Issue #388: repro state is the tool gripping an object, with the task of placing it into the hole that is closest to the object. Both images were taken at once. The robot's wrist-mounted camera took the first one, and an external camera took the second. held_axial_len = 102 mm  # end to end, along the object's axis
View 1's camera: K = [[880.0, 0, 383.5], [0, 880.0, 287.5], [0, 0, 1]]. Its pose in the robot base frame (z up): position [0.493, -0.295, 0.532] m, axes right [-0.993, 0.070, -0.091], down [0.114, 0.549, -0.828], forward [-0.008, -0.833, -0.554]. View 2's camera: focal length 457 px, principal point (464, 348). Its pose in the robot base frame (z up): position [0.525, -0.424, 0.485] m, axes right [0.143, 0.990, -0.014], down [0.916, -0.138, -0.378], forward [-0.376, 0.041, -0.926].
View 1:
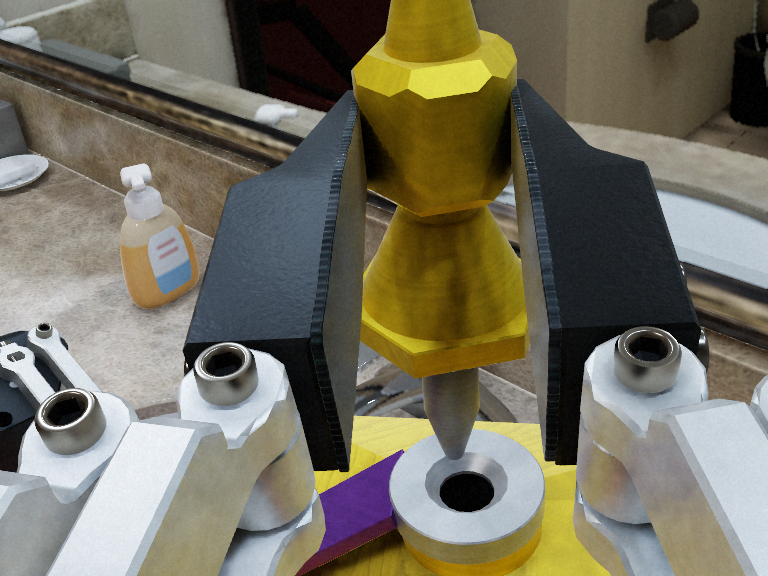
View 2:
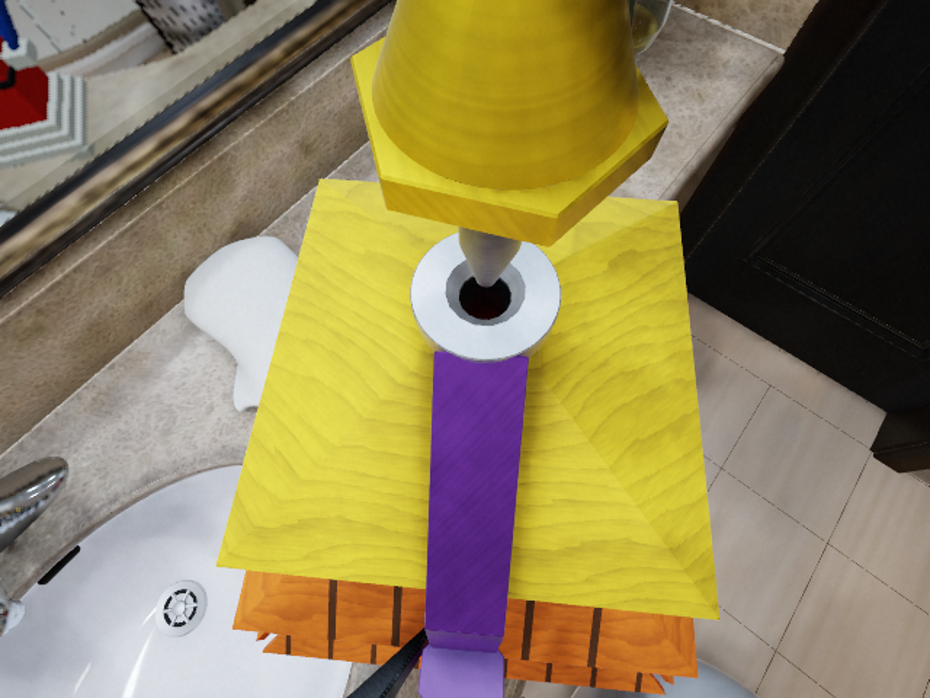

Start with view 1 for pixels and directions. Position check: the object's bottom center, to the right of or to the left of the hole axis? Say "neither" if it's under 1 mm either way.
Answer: left
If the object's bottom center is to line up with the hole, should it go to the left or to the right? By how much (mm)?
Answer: 1.9 mm right
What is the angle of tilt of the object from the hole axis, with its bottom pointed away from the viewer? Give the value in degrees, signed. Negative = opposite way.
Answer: 1.3
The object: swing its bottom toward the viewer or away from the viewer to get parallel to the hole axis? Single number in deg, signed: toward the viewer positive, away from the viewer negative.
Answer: 1.3
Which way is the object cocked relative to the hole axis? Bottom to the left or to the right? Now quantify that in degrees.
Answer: 0.4° left
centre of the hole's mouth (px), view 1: (466, 481)
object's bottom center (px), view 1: (454, 453)
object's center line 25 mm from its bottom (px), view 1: (448, 350)
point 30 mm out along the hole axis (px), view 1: (459, 359)
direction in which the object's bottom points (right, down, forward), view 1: [0.08, 0.81, 0.57]
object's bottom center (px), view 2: (486, 278)
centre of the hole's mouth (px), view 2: (485, 289)
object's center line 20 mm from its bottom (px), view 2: (493, 203)
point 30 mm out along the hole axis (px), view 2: (491, 181)
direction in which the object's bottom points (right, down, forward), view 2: [-0.01, 0.39, 0.92]
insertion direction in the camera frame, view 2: [0.01, 0.38, 0.93]
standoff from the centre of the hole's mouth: 7.5 mm
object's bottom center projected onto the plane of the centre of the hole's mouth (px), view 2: (485, 298)
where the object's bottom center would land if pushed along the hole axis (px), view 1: (456, 481)
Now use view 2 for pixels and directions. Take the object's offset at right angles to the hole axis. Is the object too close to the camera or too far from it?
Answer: Too close
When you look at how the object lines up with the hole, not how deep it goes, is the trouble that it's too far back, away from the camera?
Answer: No
